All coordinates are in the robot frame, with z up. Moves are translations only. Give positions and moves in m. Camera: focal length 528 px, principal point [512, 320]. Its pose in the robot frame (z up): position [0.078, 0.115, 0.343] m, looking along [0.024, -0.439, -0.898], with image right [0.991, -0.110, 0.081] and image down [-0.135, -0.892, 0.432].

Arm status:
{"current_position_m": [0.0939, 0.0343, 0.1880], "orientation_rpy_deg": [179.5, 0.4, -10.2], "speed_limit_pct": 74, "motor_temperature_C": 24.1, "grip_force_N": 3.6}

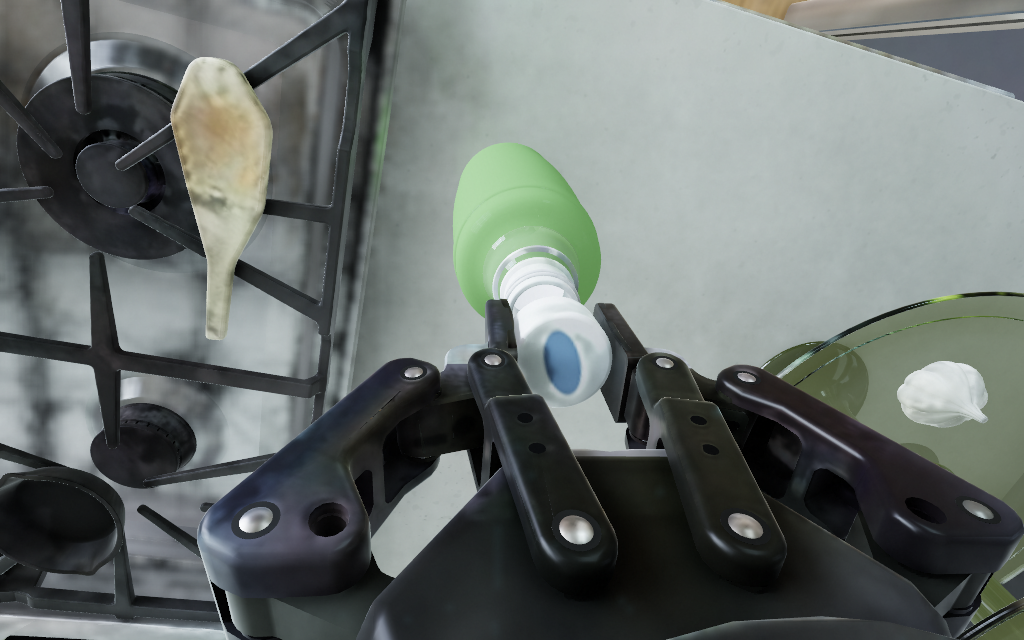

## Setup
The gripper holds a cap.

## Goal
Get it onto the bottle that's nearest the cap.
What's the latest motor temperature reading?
24.1 C
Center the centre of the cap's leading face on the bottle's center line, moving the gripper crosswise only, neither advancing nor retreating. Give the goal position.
[0.0939, 0.0341, 0.1880]
